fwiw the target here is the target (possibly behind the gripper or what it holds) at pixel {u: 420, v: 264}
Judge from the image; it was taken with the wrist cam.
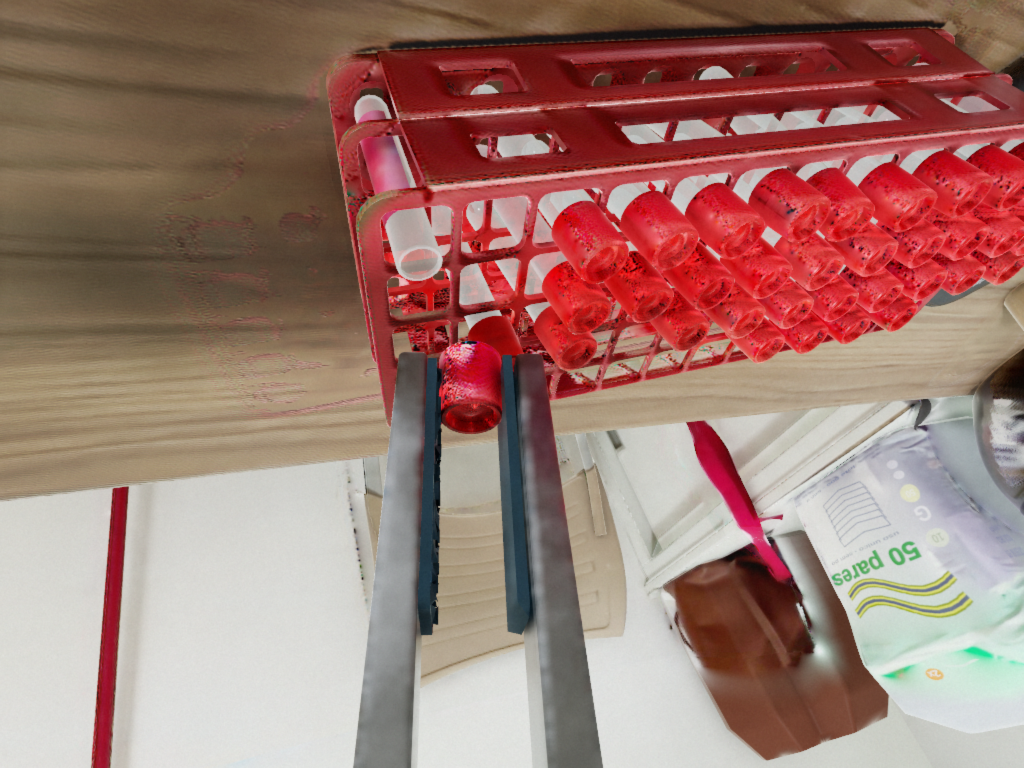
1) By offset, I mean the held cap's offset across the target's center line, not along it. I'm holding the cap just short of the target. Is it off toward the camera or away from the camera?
It's off away from the camera.

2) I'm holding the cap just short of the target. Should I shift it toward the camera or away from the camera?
I should shift it toward the camera.

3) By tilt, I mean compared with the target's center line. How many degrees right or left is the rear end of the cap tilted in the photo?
14° left.

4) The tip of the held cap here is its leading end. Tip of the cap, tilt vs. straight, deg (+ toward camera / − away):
-4°

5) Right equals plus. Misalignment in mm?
4.2 mm

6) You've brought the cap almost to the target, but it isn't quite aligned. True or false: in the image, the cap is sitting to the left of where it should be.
False
